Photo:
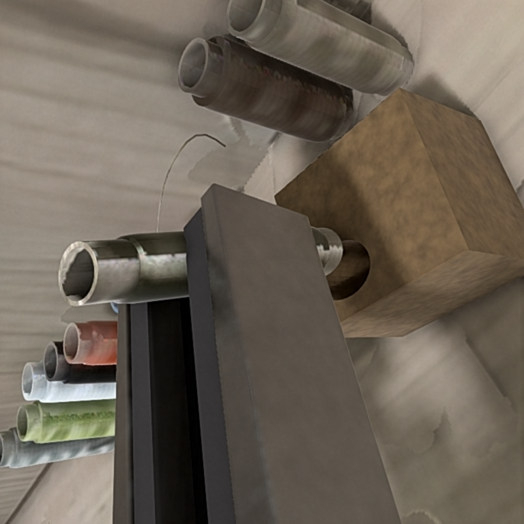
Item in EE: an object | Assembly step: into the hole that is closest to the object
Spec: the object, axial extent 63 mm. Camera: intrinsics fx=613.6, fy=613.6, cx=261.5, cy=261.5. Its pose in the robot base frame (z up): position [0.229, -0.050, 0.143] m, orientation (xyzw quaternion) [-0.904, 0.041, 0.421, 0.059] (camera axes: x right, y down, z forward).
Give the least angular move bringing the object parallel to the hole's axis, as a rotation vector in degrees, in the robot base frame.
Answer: [-9, -3, 0]
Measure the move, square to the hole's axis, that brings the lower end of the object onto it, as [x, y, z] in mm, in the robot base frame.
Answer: [3.9, -4.5, 0.0]
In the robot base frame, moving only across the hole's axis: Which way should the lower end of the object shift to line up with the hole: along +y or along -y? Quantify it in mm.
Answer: -y, 4.5 mm
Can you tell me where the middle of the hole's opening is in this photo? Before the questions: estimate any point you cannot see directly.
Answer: (341, 270)
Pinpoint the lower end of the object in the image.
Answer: (319, 253)
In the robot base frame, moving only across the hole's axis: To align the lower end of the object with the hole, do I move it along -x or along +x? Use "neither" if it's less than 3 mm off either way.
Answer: +x
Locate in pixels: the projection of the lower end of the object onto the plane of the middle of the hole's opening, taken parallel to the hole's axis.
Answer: (328, 254)
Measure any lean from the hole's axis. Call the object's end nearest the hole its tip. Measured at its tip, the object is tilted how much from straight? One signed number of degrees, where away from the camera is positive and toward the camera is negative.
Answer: +4°
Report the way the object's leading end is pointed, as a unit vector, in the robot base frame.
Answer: [-0.05, 0.15, -0.99]
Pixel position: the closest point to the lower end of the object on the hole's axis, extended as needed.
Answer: (331, 269)
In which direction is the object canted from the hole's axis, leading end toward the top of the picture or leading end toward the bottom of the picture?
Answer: Up
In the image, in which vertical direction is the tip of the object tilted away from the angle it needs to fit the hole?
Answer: Up
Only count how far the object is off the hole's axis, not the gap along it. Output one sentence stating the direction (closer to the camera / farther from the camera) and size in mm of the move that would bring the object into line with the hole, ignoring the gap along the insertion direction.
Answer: Move it 4.7 mm closer to the camera.
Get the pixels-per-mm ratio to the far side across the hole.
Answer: 3.1
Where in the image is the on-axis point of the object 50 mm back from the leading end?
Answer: (140, 269)
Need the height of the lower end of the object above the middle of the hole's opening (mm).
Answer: 3.2 mm
